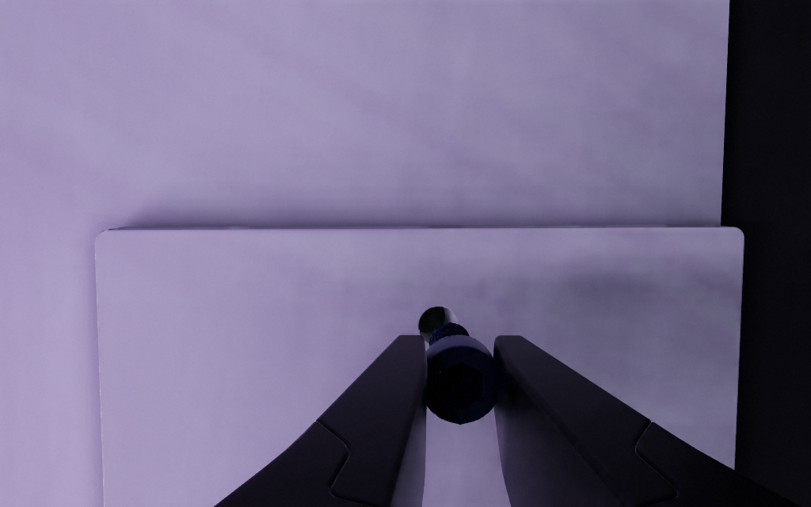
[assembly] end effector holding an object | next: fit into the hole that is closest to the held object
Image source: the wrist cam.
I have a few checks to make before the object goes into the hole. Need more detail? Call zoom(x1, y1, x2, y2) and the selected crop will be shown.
zoom(340, 260, 520, 440)
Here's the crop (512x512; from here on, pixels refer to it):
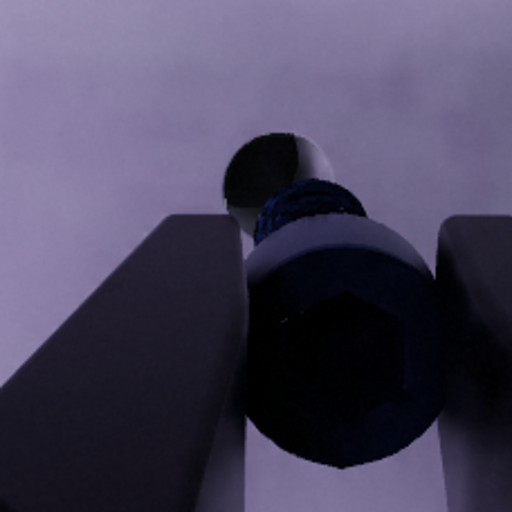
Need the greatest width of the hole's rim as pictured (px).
109 px
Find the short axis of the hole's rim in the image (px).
105 px
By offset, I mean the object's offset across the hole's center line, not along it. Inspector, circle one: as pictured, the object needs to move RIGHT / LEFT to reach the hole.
Right
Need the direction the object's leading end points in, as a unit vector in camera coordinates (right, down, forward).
[0.00, -0.11, 0.99]
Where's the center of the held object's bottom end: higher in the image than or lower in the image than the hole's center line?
Higher
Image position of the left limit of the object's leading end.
(253, 234)
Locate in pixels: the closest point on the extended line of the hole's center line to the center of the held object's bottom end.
(349, 257)
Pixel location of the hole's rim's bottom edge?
(278, 241)
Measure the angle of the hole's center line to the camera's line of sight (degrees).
15°
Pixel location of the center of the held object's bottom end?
(312, 234)
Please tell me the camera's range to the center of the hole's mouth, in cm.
16.0 cm
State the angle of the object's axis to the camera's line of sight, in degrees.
14°
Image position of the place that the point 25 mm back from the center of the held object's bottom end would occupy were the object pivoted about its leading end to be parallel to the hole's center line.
(404, 329)
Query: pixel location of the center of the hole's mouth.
(278, 187)
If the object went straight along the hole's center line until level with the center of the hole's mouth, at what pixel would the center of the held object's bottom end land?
(247, 168)
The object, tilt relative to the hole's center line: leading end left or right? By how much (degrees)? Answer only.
Right, 8°
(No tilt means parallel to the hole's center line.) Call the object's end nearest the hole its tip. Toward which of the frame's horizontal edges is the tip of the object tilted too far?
Toward the top edge
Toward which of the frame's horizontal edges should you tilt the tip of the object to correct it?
Toward the bottom edge
